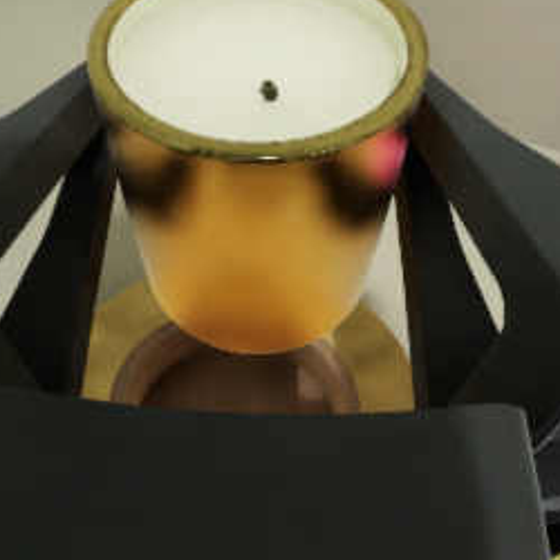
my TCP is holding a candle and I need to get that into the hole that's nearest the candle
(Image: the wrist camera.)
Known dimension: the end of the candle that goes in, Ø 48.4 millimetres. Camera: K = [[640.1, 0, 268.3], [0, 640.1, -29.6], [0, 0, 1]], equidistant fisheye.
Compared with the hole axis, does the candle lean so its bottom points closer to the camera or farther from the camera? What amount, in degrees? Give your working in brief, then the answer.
If it were straight, the candle would be seen about 32° from end-on
It's seen about 33° from end-on
Its top leans 33 - 32 = 1° farther from the camera, so its bottom points closer to the camera
So: 1° closer
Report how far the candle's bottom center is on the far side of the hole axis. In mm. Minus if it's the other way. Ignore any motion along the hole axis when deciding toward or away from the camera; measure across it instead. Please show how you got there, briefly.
Bottom at x=257, y=263, hole at x=234, y=410
Gap along the axis ≈ 27.4 mm
Pushed straight in, it lands at x=256, y=319
Its miss has a component of 90.8 px farther from the camera
Scale that way ≈ 3.64 px/mm
Offset = 90.8 / 3.64 = 24.9 mm
So: 24.9
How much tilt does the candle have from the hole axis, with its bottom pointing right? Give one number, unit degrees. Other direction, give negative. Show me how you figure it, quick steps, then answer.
Bottom at x=257, y=263
50 mm back along its center line: x=257, y=93
If it were straight, that would be at x=261, y=96
The difference has a component of 3.9 px left
At about 6.15 px/mm, that's 3.9 / 6.15 = 0.6 mm
Its top leans asin(0.6 / 50) = 1° that way, so its bottom points right
So: 1
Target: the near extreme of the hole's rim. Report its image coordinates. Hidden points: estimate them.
x=234, y=512
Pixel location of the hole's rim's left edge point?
x=123, y=405
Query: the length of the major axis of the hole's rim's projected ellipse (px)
223
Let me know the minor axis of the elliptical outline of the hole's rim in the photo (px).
193
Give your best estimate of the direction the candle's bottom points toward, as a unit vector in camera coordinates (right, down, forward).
[-0.01, 0.86, 0.51]
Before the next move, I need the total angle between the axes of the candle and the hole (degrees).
1
